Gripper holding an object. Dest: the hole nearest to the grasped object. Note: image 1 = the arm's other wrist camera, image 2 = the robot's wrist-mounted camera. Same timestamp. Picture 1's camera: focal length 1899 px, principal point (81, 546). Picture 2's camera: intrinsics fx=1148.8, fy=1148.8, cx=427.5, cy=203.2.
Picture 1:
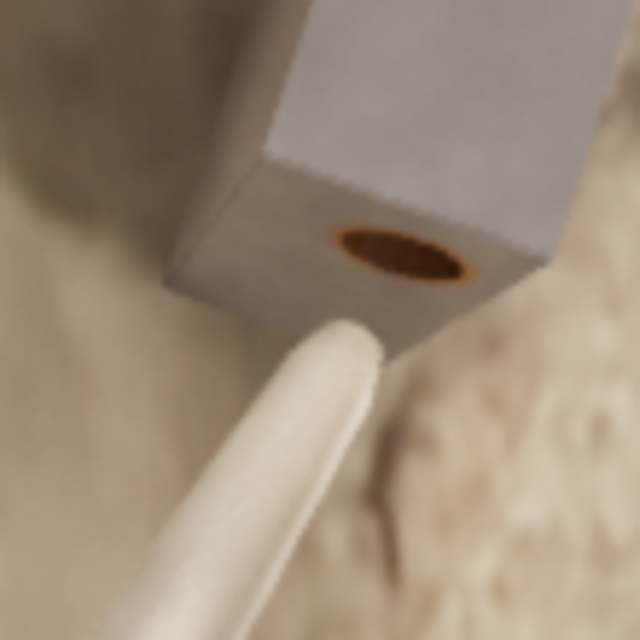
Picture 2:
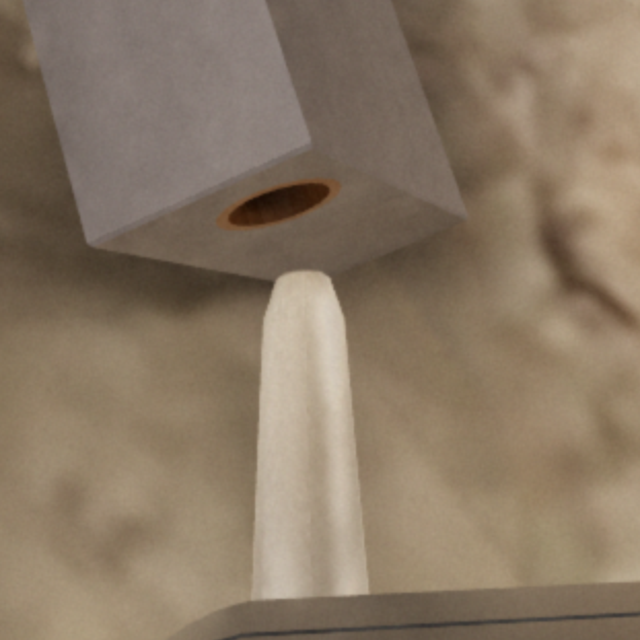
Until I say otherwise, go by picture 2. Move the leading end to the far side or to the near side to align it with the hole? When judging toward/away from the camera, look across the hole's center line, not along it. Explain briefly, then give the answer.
Picture 2: leading end at (303, 274), hole at (279, 205)
Picture 1: leading end at (357, 334), hole at (401, 256)
Let g be the gap along the axis, d the offset away from picture 2's camera, and s the offset to the right in picture 2
s ≈ 0.2 mm
In picture 2 it looks 8.6 mm out along the axis: 0.96 g + 0.29 d = 8.6
In picture 1 it looks -1.8 mm across the axis (right is positive): -0.55 d + 0.83 s = -1.8
Solving: g = 7.9 mm, d = 3.6 mm
So: Near side
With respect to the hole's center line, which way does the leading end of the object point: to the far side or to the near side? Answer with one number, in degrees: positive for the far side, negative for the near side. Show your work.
If it were straight, the object would be seen about 77° from end-on
It's seen about 77° from end-on
Its back end leans 77 - 77 = 0°
So: 0
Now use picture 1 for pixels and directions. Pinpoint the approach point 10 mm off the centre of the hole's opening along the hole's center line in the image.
(370, 352)
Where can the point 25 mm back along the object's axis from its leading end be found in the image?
(226, 543)
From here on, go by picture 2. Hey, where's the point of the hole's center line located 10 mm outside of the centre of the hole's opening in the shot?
(304, 285)
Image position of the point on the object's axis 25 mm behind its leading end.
(306, 494)
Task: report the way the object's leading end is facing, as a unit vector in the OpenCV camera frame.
[-0.05, -0.96, 0.28]
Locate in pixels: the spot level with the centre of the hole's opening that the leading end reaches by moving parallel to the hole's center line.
(283, 213)
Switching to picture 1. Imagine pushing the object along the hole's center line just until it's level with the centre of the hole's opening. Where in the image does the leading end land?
(380, 260)
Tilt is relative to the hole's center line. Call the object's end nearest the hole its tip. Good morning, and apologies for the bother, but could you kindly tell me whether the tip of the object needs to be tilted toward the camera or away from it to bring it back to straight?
Toward
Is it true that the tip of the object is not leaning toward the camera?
Yes
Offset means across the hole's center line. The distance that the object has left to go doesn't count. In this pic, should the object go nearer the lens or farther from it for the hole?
Nearer
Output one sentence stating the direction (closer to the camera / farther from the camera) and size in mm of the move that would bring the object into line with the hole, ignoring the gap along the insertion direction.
Move it 3.2 mm closer to the camera.
